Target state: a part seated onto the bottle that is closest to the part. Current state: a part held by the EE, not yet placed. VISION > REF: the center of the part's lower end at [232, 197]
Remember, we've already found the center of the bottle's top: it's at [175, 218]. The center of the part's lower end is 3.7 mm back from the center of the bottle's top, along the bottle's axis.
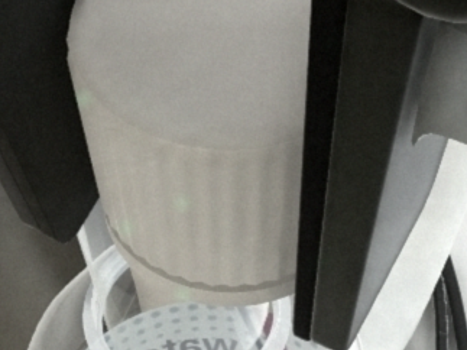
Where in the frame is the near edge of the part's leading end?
[242, 306]
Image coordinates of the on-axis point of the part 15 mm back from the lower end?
[229, 58]
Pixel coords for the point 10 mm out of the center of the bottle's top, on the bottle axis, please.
[165, 141]
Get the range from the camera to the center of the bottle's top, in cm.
8.4 cm
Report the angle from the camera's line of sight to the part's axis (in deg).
45 deg
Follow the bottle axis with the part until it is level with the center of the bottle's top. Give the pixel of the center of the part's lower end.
[232, 223]
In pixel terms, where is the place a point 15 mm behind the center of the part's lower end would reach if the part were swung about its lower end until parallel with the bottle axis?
[229, 59]
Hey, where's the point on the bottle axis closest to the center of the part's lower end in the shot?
[172, 192]
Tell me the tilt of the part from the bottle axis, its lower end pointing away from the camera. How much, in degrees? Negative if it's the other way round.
0
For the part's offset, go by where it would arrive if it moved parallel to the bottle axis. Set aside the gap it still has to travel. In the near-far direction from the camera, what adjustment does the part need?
Move it farther from the camera.
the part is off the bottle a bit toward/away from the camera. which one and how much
toward, 1.2 mm
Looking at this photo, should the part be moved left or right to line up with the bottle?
It should be moved left.
